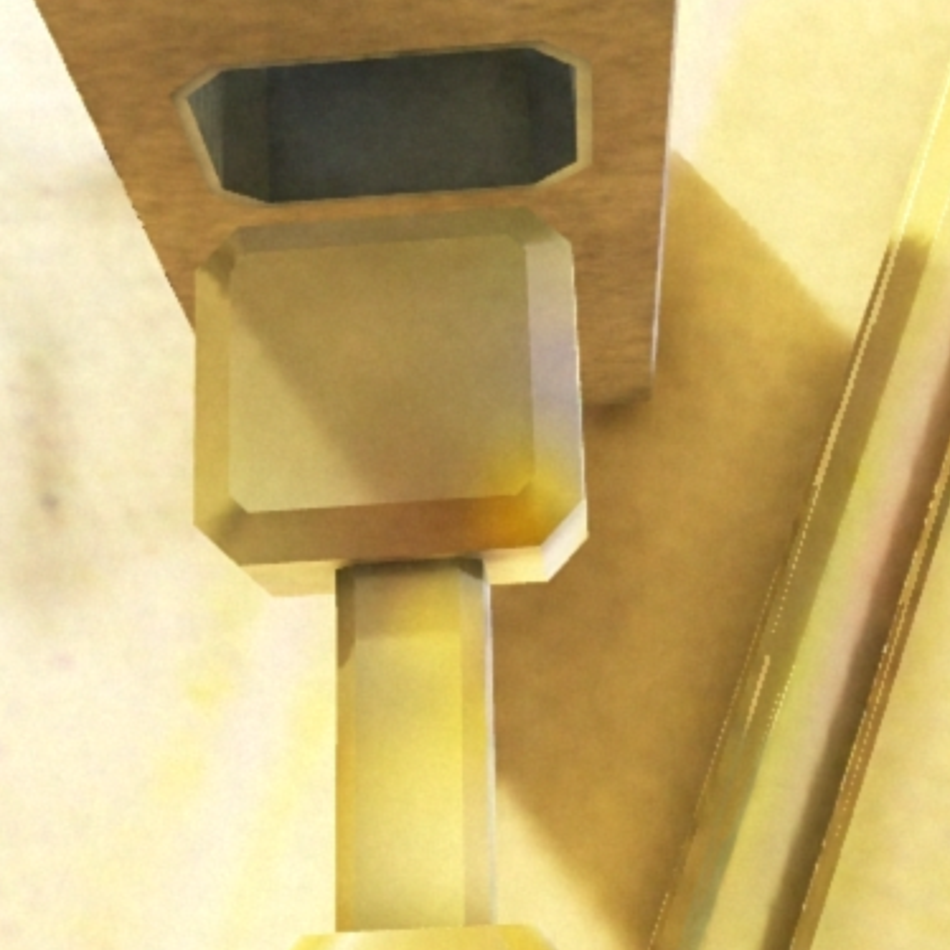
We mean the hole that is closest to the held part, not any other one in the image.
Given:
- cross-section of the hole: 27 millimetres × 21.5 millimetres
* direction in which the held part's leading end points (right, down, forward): [-0.05, -0.95, 0.31]
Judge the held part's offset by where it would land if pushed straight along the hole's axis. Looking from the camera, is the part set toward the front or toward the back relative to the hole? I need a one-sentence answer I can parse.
It is set toward the back.
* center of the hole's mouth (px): [389, 130]
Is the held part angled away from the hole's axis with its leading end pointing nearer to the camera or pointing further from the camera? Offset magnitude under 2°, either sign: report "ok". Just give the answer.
nearer
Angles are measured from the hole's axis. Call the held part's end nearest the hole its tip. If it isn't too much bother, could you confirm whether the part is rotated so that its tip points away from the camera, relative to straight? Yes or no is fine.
No
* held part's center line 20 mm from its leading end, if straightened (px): [402, 516]
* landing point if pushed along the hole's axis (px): [387, 149]
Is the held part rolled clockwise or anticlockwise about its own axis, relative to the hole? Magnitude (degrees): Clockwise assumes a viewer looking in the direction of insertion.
anticlockwise, 1.1°
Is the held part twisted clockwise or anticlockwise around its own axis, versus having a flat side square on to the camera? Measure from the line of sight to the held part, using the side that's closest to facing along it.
anticlockwise
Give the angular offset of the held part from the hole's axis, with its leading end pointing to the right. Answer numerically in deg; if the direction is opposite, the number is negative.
-0.2
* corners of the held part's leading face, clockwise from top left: [211, 221], [546, 196], [554, 270], [253, 291]
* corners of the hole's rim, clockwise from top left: [177, 73], [575, 43], [578, 181], [227, 206]
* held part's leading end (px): [391, 247]
